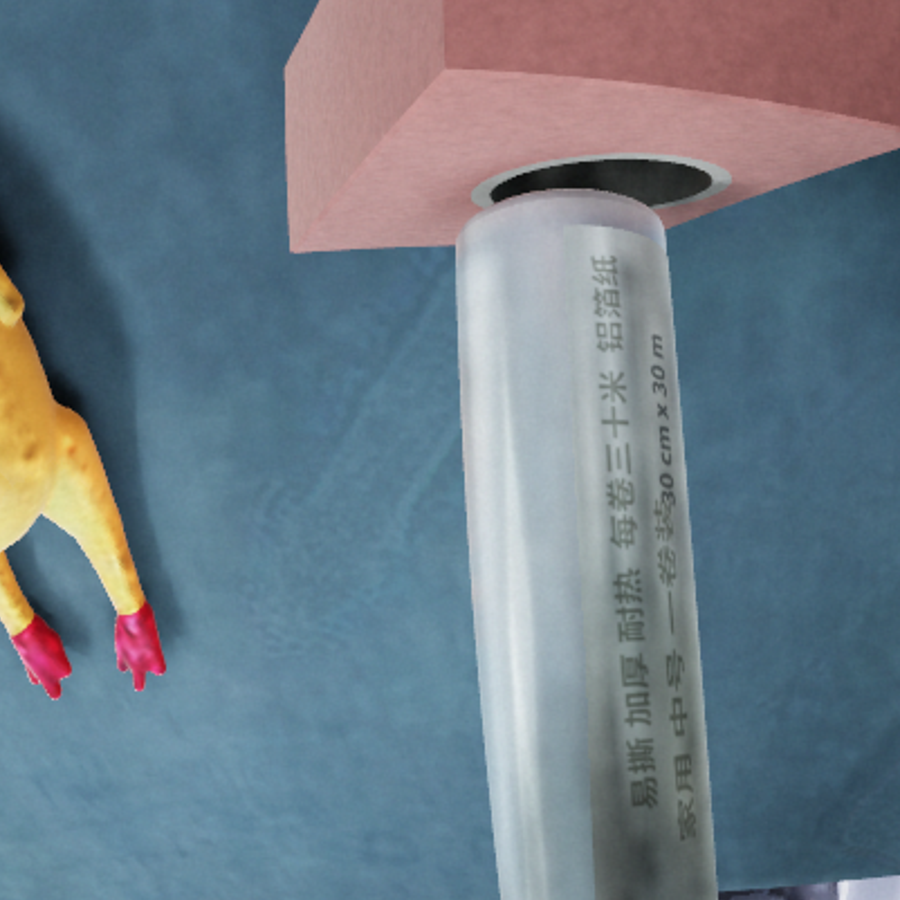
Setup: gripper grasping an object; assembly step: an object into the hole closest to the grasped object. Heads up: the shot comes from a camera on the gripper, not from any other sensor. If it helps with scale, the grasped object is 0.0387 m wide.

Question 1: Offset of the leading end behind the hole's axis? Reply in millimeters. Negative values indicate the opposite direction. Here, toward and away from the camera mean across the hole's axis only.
-4.0
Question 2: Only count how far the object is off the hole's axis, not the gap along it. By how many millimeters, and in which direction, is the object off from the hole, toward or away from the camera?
4.0 mm toward the camera
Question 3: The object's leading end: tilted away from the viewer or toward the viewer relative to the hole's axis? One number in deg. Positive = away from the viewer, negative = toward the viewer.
13
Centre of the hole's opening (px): [601, 188]
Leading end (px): [559, 229]
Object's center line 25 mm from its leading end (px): [566, 352]
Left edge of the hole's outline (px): [490, 197]
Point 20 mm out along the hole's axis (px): [607, 288]
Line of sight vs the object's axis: 65°
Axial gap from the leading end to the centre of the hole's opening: 8.6 mm
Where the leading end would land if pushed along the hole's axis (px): [557, 186]
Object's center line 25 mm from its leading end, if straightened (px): [567, 359]
